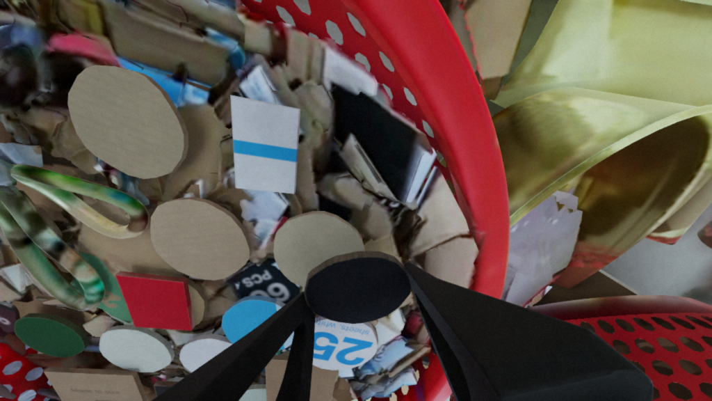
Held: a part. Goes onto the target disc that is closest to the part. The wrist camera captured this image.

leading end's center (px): (357, 287)
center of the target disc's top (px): (318, 255)
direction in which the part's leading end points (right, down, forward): [-0.08, -0.51, 0.85]
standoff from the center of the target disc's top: 29.6 mm
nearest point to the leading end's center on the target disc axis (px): (311, 290)
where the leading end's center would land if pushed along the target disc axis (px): (356, 253)

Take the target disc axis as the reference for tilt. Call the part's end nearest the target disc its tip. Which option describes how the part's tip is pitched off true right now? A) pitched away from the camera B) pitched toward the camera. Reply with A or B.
B

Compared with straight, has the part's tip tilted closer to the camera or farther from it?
Closer to the camera.

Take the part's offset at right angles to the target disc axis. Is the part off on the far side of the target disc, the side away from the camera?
No

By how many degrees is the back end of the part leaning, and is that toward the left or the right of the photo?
4°, toward the right.

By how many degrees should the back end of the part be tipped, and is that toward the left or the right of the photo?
4°, toward the left.
